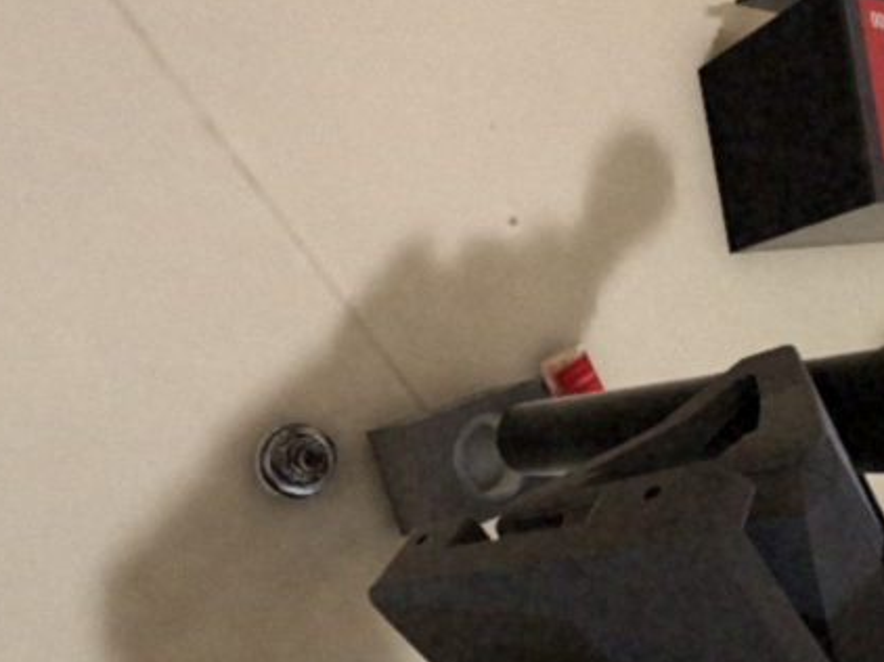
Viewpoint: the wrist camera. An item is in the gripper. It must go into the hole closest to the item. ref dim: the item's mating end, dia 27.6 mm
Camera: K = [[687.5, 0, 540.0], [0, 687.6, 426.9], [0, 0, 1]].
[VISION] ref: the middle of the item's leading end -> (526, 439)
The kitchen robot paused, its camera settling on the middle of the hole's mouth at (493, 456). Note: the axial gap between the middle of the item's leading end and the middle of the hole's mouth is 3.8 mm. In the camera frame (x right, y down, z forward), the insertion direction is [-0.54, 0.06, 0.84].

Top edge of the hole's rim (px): (491, 417)
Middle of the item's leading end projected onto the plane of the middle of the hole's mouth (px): (520, 439)
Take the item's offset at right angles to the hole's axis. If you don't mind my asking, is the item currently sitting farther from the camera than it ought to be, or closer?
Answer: farther
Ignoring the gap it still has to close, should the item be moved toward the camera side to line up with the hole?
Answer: Yes
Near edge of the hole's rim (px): (458, 459)
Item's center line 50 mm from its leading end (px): (611, 432)
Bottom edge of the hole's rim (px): (496, 495)
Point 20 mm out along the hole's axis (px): (520, 455)
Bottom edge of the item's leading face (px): (528, 474)
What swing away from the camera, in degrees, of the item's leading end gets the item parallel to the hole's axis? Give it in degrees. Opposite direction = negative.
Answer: 2.7
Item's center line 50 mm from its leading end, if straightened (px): (606, 432)
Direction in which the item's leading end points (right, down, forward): [-0.58, 0.06, 0.81]
